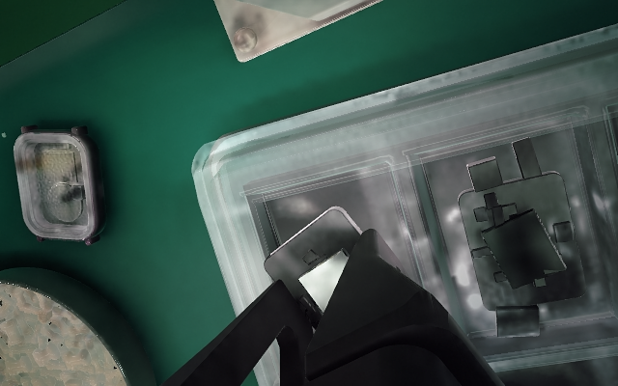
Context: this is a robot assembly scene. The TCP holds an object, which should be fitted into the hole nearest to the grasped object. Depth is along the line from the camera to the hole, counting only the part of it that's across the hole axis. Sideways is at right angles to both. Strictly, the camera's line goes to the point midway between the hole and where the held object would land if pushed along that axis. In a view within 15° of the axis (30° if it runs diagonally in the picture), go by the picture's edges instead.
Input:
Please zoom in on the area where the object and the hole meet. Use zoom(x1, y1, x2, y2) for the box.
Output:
zoom(150, 36, 500, 386)
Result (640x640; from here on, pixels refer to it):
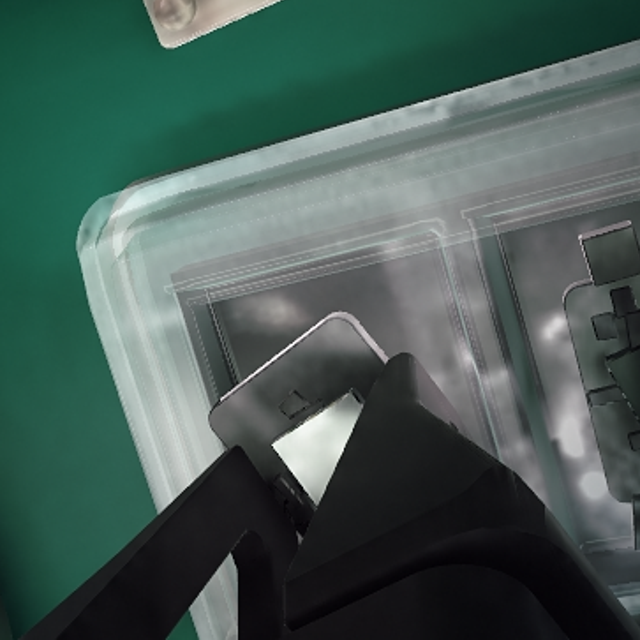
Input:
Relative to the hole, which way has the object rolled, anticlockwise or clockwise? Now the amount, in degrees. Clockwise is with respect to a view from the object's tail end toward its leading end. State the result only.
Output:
24° anticlockwise
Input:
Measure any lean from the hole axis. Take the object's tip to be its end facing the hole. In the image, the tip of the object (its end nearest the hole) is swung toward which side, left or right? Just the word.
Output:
left
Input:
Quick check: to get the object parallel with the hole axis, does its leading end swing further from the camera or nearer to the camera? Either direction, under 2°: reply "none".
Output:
none
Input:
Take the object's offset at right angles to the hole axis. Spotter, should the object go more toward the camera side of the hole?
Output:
No
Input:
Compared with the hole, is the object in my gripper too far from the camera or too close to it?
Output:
It's too close to the camera.
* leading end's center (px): (350, 450)
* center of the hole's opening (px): (354, 443)
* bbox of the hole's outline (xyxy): [175, 227, 536, 631]
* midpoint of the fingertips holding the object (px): (337, 430)
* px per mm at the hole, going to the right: 6.1
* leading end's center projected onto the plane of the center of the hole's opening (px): (359, 430)
